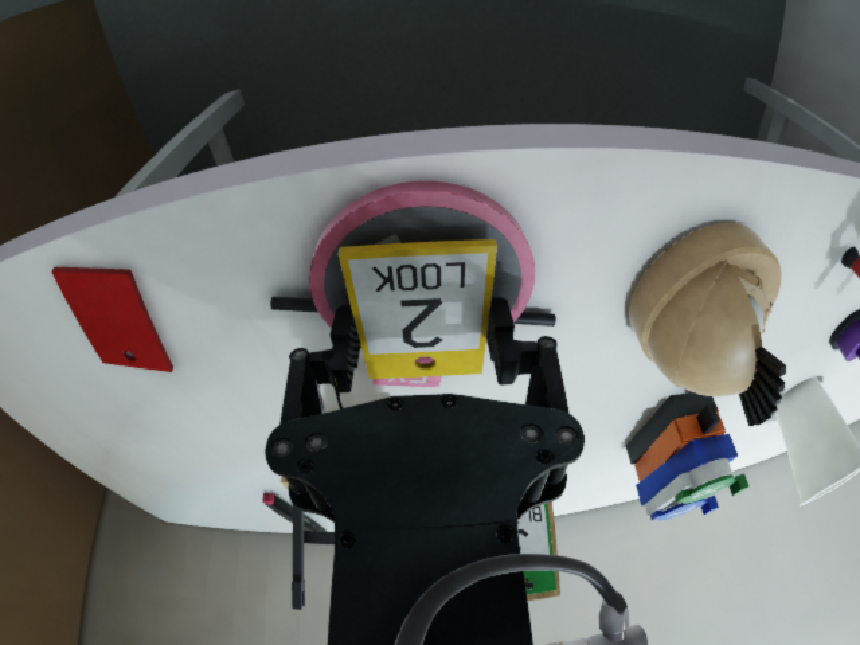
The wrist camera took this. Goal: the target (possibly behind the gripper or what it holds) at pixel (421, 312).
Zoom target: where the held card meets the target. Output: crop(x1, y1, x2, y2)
crop(220, 50, 650, 480)
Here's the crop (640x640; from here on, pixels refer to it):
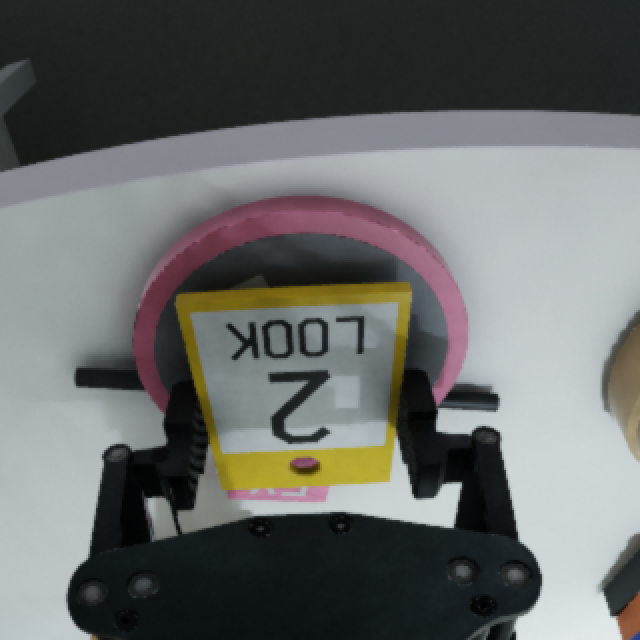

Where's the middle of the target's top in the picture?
(300, 390)

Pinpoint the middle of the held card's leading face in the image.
(300, 397)

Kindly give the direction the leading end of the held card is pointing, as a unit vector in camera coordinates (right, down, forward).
[-0.04, -0.75, 0.66]

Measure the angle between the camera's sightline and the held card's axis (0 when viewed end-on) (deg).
48°

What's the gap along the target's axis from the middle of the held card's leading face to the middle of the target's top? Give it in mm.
8 mm

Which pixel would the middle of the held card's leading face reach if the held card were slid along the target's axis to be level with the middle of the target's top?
(298, 376)

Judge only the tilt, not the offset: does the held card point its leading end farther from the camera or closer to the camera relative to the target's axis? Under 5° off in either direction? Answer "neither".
neither

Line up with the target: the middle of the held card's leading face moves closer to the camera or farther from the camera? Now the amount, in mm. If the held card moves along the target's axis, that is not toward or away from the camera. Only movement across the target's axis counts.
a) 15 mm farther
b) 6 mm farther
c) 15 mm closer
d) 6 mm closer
b

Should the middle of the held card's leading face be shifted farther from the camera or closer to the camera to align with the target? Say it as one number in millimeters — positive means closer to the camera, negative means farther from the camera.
-6

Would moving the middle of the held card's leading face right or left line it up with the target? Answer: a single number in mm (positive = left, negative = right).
0

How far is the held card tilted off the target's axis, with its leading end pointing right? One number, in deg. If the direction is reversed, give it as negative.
+1
